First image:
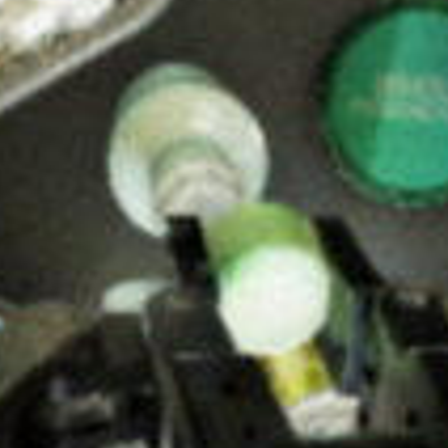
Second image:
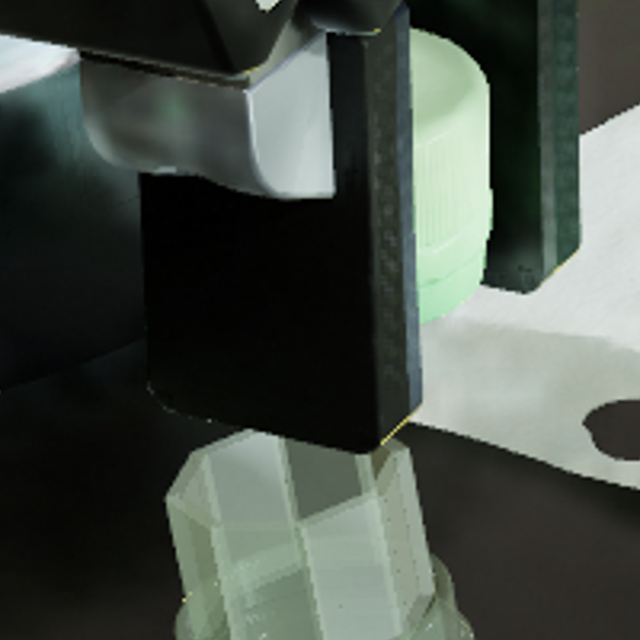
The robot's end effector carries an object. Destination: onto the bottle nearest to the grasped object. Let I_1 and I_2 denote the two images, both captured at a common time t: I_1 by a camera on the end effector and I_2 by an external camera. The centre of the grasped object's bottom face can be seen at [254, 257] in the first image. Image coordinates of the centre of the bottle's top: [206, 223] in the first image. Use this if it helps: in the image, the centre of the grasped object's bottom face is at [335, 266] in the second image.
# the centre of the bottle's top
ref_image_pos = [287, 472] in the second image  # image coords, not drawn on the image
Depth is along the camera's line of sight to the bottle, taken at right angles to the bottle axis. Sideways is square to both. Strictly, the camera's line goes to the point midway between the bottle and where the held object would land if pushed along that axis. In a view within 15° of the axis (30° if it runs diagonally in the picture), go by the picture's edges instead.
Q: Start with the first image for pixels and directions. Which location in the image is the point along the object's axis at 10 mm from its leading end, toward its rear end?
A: [262, 281]

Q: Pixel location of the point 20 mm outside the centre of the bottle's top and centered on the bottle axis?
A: [213, 250]

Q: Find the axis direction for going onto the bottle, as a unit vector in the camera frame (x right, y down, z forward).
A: [0.04, -0.24, 0.97]

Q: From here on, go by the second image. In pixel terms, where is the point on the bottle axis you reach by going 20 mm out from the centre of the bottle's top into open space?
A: [245, 261]

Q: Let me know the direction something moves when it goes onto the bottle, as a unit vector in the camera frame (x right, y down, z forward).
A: [0.14, 0.87, 0.47]

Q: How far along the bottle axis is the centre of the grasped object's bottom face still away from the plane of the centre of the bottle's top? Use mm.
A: 15.3 mm

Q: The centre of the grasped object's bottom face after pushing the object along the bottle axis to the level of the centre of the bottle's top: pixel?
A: [365, 426]

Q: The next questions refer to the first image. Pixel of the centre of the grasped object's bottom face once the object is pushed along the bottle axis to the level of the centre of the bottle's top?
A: [244, 236]

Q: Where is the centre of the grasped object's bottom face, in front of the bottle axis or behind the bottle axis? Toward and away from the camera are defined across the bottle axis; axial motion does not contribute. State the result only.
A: behind

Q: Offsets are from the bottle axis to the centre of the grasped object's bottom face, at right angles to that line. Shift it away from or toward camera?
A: Toward

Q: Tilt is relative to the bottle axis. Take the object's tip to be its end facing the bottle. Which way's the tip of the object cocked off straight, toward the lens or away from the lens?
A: Toward

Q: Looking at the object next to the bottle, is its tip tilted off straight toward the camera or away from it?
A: Its tip is tilted off toward the camera.

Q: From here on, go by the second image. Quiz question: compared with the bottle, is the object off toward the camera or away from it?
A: Away from it

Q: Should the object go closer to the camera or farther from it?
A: Closer
